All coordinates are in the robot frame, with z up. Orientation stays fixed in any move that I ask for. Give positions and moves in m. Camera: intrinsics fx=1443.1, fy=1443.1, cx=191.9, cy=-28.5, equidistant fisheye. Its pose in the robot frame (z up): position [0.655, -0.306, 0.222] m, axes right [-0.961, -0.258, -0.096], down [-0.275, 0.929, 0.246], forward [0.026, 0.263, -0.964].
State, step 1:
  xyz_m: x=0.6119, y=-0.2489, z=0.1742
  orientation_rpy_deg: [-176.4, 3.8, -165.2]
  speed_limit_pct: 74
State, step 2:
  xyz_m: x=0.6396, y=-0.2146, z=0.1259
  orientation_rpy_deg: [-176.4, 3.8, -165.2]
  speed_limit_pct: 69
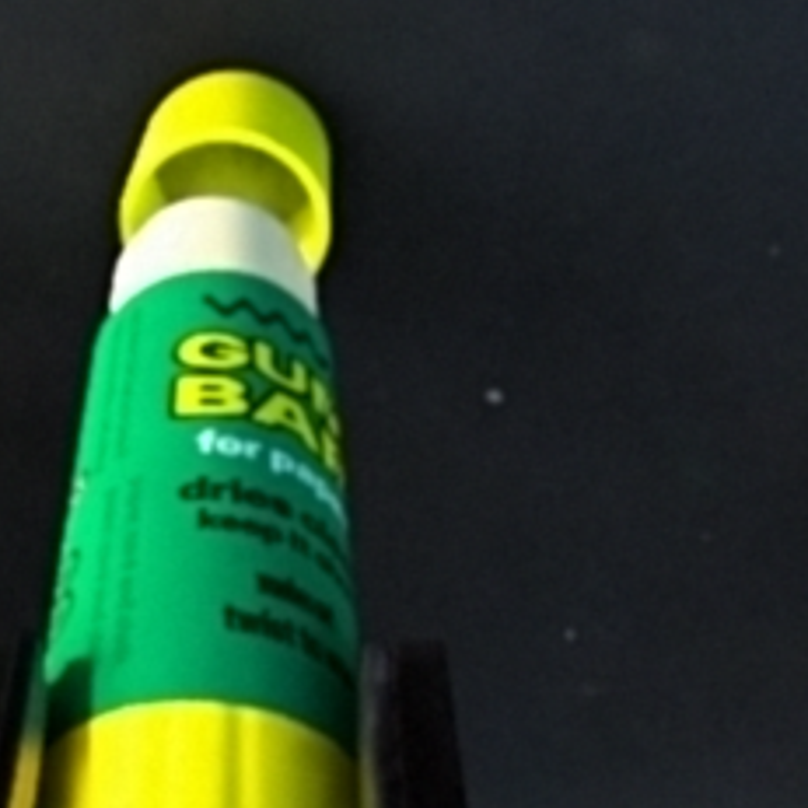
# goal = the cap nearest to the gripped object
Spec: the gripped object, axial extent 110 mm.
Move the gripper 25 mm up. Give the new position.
x=0.6396, y=-0.2146, z=0.1509
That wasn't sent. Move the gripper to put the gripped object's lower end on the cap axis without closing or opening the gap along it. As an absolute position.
x=0.6398, y=-0.2162, z=0.1259
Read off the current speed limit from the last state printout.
69%
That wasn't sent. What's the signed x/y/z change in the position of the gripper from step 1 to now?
x=0.0277, y=0.0343, z=-0.0483
